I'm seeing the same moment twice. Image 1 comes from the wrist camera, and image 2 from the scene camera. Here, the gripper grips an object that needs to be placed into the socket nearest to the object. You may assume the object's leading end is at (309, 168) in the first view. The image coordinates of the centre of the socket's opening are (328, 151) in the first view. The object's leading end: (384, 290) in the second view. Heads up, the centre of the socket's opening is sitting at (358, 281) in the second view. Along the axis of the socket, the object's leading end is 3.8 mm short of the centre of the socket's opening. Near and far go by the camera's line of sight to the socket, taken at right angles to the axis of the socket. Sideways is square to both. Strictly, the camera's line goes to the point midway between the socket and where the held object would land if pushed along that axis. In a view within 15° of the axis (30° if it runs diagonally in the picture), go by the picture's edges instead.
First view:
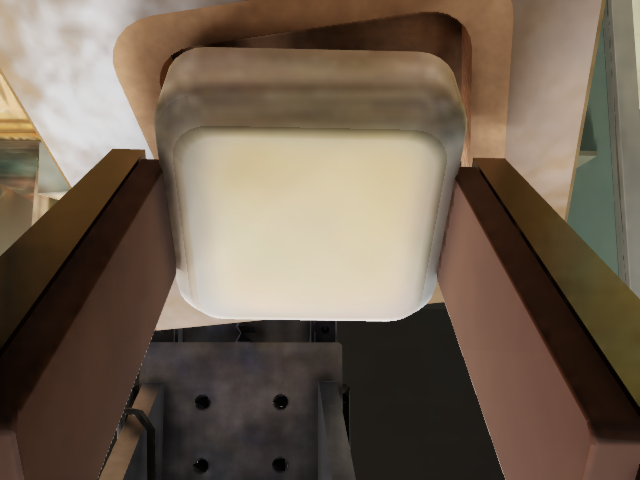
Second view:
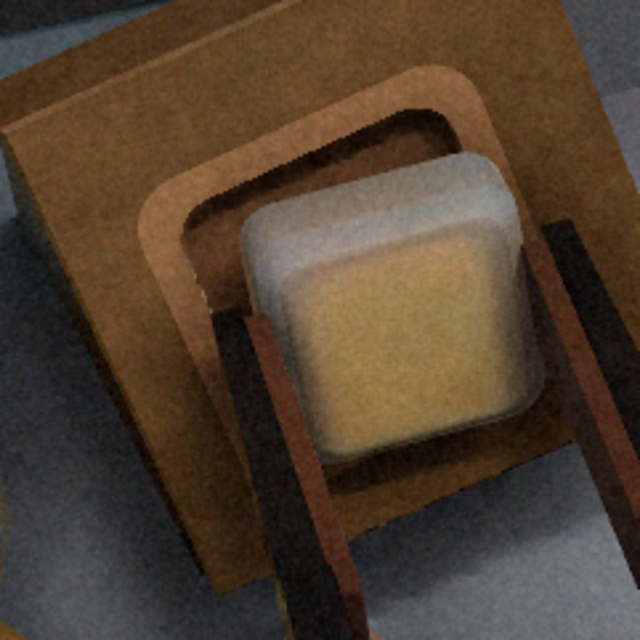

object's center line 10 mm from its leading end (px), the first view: (308, 217)
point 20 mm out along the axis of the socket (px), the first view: (332, 270)
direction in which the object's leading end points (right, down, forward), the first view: [0.00, -0.66, 0.75]
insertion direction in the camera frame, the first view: [-0.01, -0.76, 0.65]
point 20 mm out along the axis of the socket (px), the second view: (386, 337)
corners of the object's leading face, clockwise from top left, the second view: (230, 208), (492, 140), (533, 369), (279, 436)
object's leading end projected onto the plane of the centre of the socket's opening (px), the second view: (379, 280)
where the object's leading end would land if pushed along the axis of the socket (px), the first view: (309, 148)

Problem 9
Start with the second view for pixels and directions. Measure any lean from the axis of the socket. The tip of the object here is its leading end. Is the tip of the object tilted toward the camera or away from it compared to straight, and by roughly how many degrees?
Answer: Toward the camera, 8°

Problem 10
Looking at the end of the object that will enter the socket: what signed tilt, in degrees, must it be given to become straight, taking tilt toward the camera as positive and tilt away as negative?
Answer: -8°

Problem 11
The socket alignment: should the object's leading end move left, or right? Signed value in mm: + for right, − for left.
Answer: -2.4

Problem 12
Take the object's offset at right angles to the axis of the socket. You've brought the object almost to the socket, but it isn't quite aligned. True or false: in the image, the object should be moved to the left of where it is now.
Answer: True

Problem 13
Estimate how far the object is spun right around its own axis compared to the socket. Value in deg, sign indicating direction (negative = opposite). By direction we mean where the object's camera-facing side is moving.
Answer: 11

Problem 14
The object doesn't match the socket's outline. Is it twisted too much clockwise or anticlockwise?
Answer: clockwise

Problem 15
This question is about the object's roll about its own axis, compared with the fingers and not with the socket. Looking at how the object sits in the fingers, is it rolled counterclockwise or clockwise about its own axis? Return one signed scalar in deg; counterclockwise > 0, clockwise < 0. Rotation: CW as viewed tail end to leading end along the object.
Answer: 0

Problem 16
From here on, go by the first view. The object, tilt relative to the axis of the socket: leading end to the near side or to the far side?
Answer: far side

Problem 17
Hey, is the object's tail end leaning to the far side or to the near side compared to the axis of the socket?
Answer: near side
